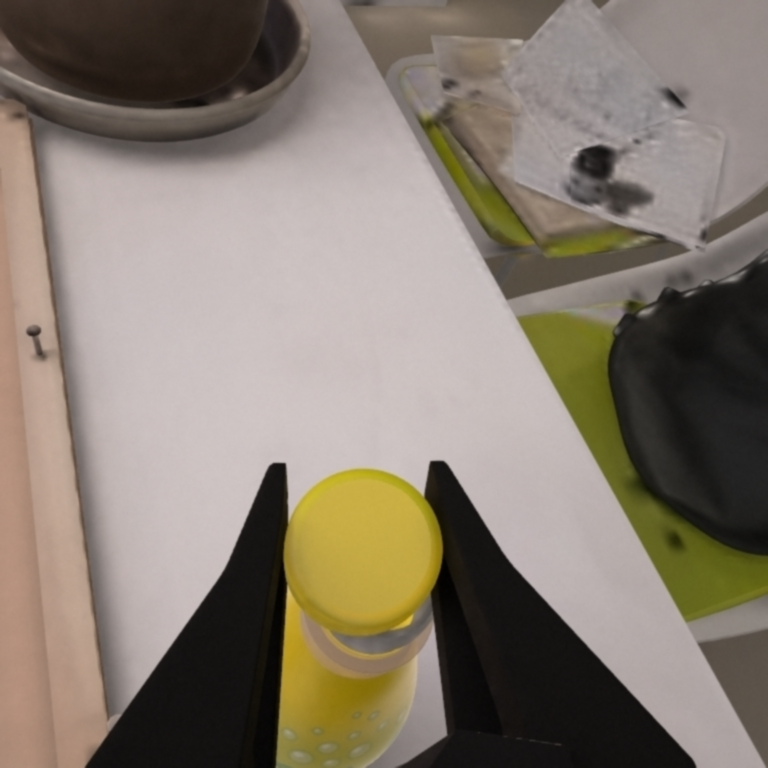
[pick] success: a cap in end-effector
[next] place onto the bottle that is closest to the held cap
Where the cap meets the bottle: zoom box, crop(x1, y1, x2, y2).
crop(140, 428, 480, 768)
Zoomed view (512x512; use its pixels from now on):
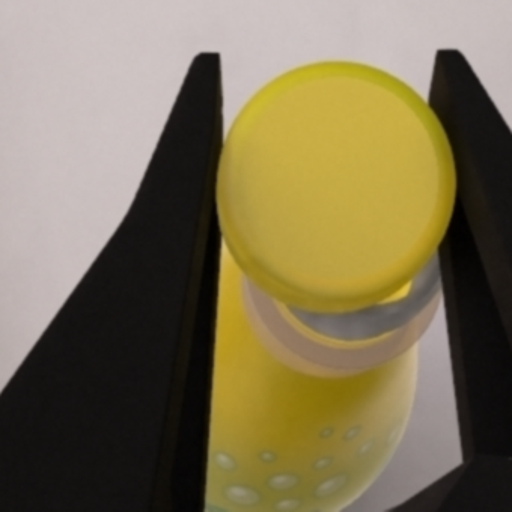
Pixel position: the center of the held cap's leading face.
(330, 194)
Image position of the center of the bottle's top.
(368, 229)
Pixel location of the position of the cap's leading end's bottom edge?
(326, 313)
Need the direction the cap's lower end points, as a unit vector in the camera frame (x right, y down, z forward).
[-0.09, 0.35, 0.93]
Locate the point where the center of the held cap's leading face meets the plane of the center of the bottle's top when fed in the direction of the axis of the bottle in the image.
(313, 223)
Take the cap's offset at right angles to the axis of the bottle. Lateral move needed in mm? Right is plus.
8.4 mm
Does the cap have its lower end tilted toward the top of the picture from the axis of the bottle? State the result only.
Yes
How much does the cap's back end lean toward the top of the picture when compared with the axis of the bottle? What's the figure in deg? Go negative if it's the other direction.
-14
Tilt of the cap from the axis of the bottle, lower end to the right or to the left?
Right
